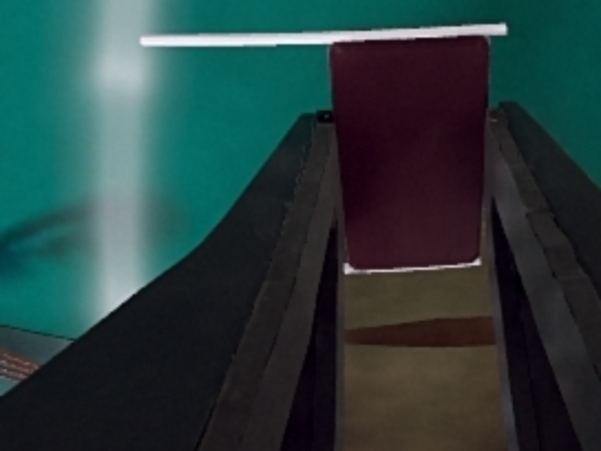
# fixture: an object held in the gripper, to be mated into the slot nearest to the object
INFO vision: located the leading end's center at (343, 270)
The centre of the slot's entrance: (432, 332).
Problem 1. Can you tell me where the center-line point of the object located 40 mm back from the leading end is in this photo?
(323, 56)
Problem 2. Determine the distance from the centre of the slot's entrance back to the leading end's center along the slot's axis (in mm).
27.5 mm
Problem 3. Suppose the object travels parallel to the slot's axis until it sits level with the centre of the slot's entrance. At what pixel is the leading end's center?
(345, 370)
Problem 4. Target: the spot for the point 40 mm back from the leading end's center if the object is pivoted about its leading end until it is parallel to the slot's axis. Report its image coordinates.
(342, 57)
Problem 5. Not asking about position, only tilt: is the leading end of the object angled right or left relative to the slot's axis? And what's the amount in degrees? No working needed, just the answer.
right, 4 degrees
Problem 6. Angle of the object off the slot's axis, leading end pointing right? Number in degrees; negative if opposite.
4
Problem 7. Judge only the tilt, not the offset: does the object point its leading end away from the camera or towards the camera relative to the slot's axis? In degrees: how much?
0 degrees
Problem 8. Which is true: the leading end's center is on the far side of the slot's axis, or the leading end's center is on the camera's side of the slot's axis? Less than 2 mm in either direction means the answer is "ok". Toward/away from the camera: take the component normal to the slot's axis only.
camera's side
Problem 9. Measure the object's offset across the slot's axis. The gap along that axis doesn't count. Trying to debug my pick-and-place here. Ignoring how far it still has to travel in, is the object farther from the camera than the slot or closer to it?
Closer
